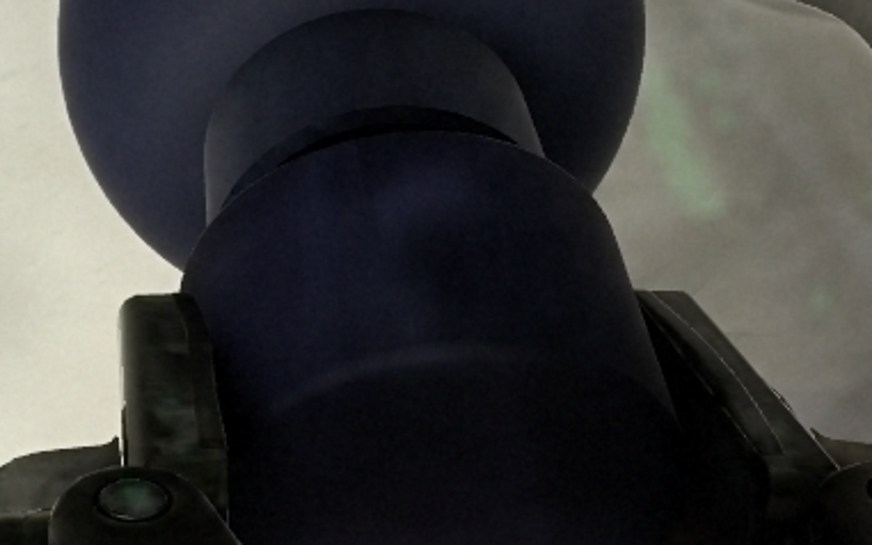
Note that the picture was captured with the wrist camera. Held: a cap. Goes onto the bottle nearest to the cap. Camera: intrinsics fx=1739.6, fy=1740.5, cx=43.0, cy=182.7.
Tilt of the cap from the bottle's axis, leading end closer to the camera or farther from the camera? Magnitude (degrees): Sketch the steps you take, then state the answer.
If it were straight, the cap would be seen about 36° from end-on
It's seen about 47° from end-on
Its tail end leans 47 - 36 = 11° farther from the camera, so its leading end points closer to the camera
Final answer: closer, 11°
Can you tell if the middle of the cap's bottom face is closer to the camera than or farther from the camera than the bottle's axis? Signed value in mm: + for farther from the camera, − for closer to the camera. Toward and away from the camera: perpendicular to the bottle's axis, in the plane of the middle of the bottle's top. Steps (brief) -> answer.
Leading end at (394, 290), bottle at (386, 260)
Gap along the axis ≈ 8.4 mm
Pushed straight on, it lands at (384, 242)
Its miss has a component of 18.2 px closer to the camera
Scale that way ≈ 8.04 px/mm
Offset = 18.2 / 8.04 = 2.3 mm
Final answer: -2.3
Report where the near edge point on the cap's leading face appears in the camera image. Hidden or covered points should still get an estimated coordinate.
(363, 130)
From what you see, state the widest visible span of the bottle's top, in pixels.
362 px
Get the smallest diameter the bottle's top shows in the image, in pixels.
291 px
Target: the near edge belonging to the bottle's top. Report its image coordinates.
(356, 108)
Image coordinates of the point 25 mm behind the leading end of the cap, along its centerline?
(435, 495)
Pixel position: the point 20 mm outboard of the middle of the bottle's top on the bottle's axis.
(410, 382)
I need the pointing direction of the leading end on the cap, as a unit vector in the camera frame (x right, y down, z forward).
[0.00, -0.67, 0.74]
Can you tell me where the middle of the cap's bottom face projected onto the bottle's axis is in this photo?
(396, 309)
